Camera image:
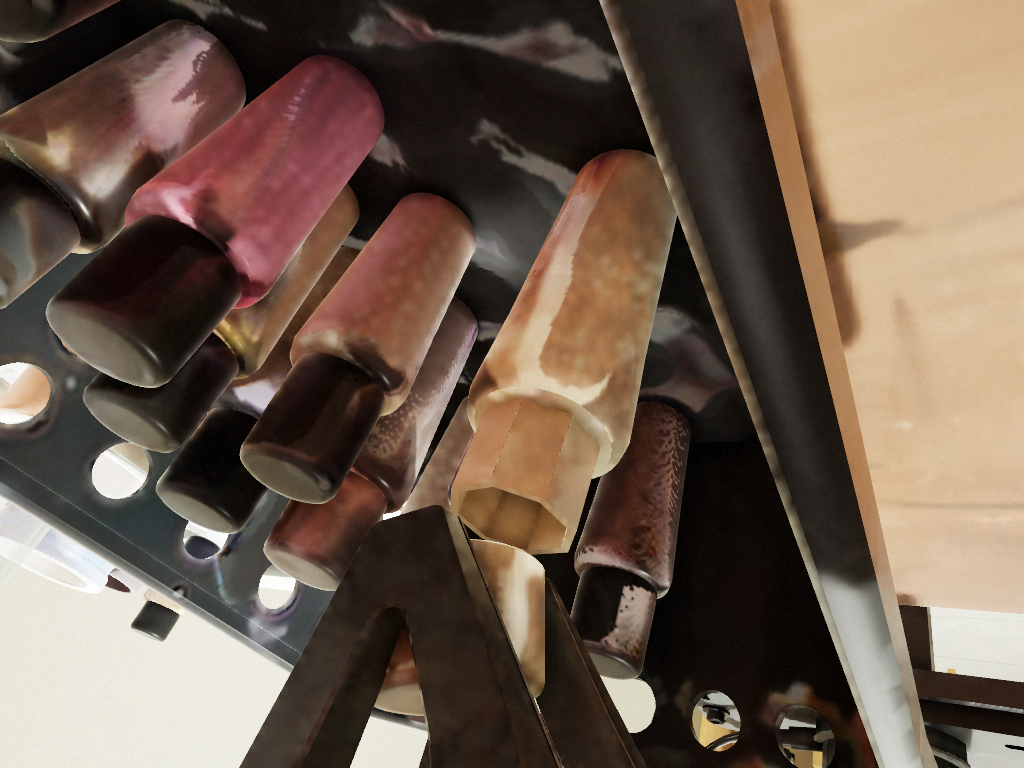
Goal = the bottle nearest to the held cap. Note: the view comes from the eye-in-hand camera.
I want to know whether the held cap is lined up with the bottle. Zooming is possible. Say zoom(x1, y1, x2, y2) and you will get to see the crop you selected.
zoom(310, 380, 630, 700)
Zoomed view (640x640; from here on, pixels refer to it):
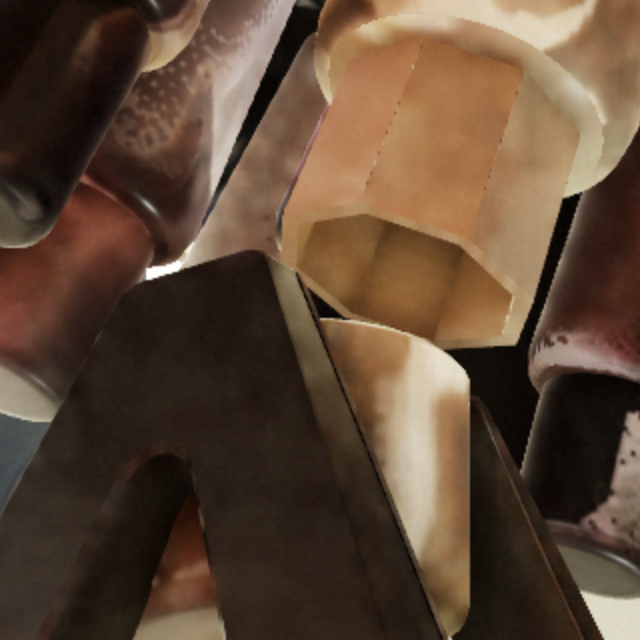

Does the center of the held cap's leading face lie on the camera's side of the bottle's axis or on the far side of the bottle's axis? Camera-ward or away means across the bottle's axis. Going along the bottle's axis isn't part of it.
far side

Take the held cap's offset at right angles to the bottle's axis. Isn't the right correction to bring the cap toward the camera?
Yes

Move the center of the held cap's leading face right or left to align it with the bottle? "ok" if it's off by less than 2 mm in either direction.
right
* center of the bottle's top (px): (401, 281)
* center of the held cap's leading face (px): (303, 378)
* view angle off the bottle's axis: 64.3 deg
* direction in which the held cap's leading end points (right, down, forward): [-0.01, -0.79, 0.62]
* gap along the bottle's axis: 7.9 mm
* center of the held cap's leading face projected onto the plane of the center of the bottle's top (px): (336, 295)
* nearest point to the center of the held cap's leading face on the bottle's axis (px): (370, 368)
